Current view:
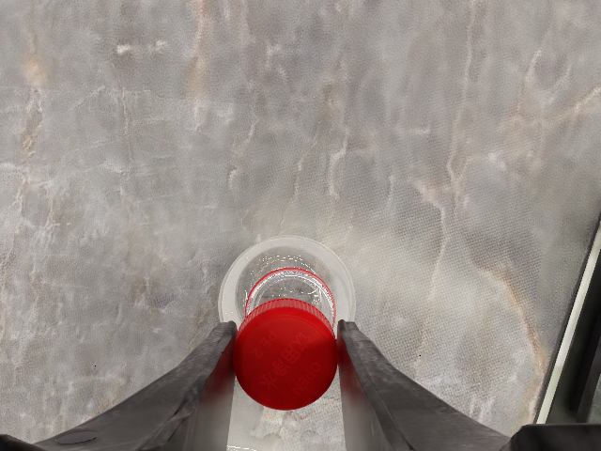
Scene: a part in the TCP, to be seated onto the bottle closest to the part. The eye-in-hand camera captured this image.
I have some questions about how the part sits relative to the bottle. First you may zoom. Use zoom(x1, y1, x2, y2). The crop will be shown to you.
zoom(180, 191, 440, 451)
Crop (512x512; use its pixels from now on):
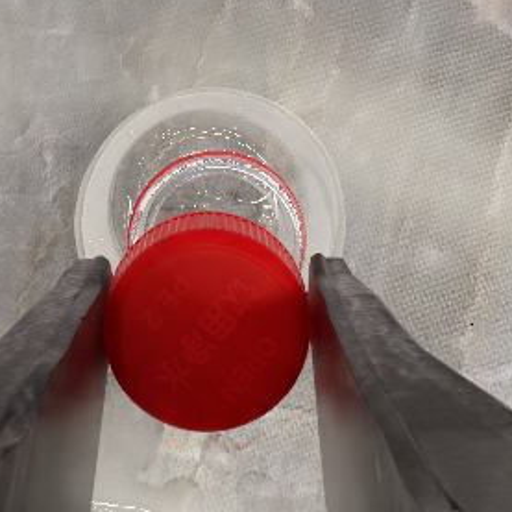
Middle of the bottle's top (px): (218, 245)
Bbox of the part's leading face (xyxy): [107, 210, 307, 407]
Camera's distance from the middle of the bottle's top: 15.1 cm
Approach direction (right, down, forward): [-0.04, 0.10, 0.99]
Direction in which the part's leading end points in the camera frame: [-0.03, -0.06, 1.00]
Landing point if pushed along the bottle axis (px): (207, 306)

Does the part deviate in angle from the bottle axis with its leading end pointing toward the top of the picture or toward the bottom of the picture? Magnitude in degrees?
Up, 9°

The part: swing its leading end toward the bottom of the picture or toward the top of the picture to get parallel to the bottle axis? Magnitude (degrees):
Down, 9°

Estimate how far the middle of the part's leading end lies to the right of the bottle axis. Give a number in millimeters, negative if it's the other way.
-1.6

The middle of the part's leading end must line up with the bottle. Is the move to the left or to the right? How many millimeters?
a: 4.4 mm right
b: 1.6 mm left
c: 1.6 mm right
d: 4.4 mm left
c

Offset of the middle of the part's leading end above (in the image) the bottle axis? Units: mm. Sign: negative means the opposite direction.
-8.8

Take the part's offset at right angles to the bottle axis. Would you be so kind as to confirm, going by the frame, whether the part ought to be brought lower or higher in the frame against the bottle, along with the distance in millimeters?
Higher, 8.8 mm

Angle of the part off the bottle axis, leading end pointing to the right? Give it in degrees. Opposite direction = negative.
1
